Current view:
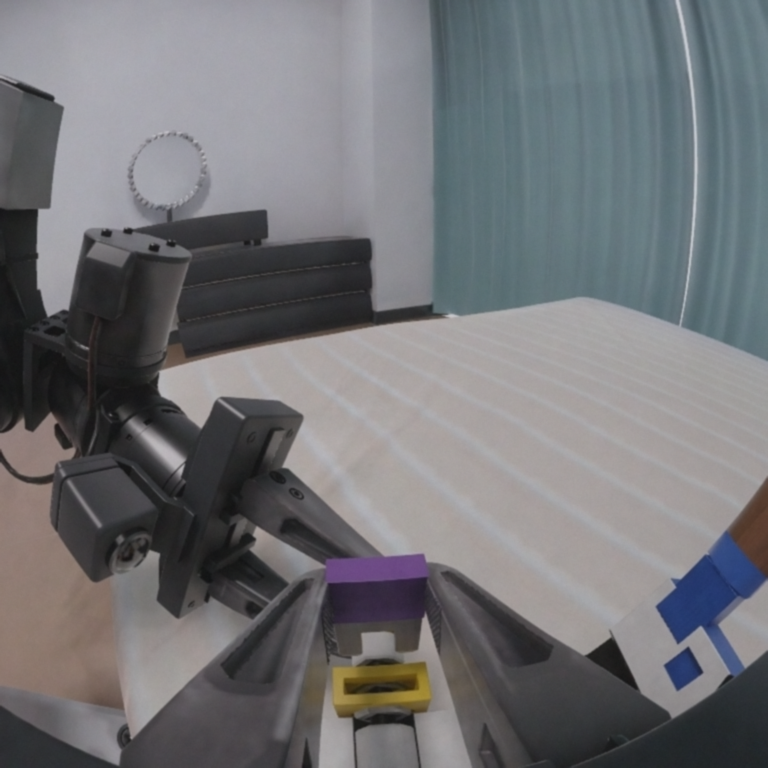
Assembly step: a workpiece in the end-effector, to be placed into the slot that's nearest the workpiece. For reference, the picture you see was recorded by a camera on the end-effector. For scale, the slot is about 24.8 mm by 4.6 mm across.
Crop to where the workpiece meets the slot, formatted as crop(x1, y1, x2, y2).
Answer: crop(250, 538, 480, 768)
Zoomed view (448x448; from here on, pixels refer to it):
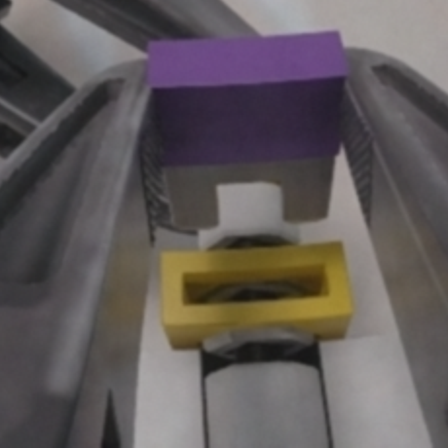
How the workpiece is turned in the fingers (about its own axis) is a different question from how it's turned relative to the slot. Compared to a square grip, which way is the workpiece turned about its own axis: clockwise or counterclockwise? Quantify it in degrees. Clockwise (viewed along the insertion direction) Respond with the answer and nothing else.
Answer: counterclockwise, 1°
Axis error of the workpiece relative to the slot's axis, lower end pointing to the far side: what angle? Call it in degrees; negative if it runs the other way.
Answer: -5
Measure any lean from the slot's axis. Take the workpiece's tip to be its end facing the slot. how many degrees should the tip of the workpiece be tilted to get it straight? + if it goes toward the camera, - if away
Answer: -5°
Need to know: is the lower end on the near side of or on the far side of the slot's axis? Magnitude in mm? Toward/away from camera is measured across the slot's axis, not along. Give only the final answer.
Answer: far side, 6.4 mm
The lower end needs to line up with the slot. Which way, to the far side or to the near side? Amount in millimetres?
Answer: near side, 6.4 mm
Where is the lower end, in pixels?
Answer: [250, 223]
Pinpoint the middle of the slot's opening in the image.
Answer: [255, 286]
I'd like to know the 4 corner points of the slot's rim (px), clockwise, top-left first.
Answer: [181, 273], [325, 264], [330, 295], [182, 305]
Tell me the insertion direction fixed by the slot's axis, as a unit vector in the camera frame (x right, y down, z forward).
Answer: [0.00, 0.91, 0.42]
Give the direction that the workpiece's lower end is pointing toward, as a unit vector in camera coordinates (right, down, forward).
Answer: [0.00, 0.94, 0.35]
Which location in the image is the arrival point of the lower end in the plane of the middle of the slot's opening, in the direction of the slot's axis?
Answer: [251, 254]
